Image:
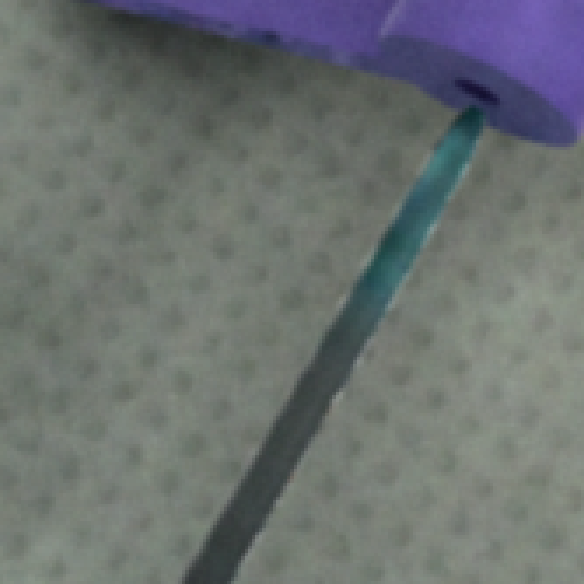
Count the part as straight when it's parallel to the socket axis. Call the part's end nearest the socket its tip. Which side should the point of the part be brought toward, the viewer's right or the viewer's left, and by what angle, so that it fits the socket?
The viewer's left, 3°

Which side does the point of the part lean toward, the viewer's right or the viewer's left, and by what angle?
The viewer's right, 3°

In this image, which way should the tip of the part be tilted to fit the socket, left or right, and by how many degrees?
Left, 3 degrees

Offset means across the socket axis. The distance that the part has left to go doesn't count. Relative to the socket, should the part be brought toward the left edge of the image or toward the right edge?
It should be brought toward the left edge.

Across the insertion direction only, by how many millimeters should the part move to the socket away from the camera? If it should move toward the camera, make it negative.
-3.8 mm

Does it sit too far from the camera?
Yes.

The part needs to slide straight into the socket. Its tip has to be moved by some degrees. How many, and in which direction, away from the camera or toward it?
5 degrees, toward the camera.

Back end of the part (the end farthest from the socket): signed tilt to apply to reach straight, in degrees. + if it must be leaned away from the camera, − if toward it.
5°

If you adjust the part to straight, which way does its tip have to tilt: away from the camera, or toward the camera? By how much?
Toward the camera, 5 degrees
